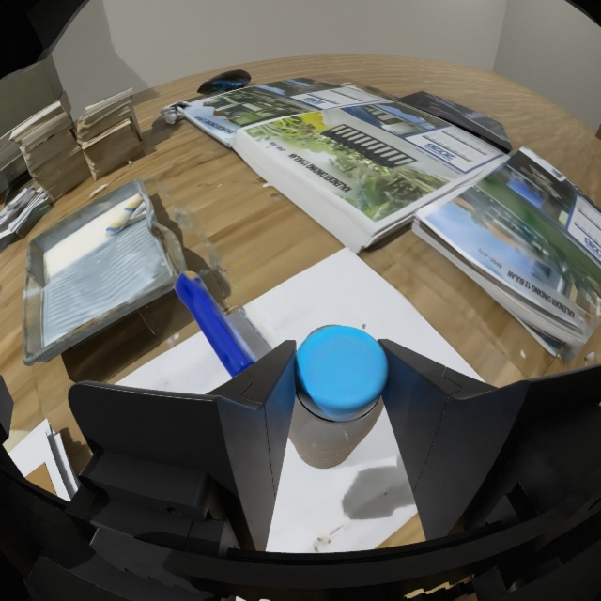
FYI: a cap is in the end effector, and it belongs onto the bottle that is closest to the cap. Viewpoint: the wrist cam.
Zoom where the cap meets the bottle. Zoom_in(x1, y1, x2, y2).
zoom_in(220, 280, 470, 530)
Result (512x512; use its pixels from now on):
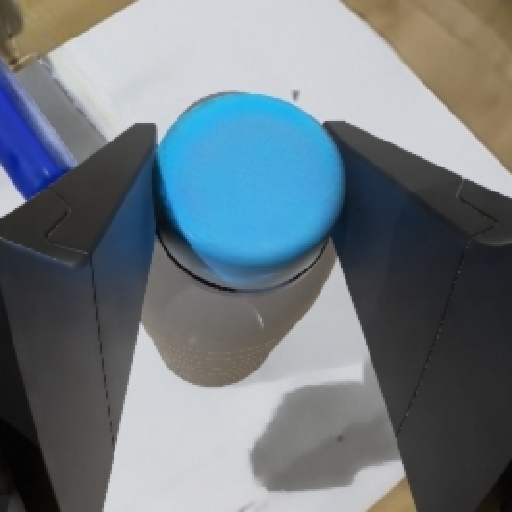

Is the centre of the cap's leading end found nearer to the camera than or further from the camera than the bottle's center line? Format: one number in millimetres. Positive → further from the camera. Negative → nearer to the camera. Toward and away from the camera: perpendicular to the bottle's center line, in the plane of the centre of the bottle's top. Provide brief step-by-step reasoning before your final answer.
Bottom at (241, 213), bottle at (234, 148)
Gap along the axis ≈ 4.7 mm
Pushed straight on, it lands at (239, 221)
Its miss has a component of 69.2 px nearer to the camera
Scale that way ≈ 4.9 px/mm
Offset = 69.2 / 4.9 = 14.1 mm
Answer: -14.1

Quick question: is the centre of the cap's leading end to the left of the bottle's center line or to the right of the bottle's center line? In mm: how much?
right, 4.3 mm

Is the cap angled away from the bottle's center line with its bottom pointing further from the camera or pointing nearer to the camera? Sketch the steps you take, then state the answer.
Bottom at (241, 213)
10 mm back along its center line: (248, 187)
If it were straight, that would be at (247, 194)
The difference has a component of 6.9 px further from the camera
At about 5.72 px/mm, that's 6.9 / 5.72 = 1.2 mm
Its upper end leans asin(1.2 / 10) = 7° that way, so its bottom points nearer to the camera
Answer: nearer

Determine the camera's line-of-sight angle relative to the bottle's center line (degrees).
24°

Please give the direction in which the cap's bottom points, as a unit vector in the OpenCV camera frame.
[0.00, 0.66, 0.75]
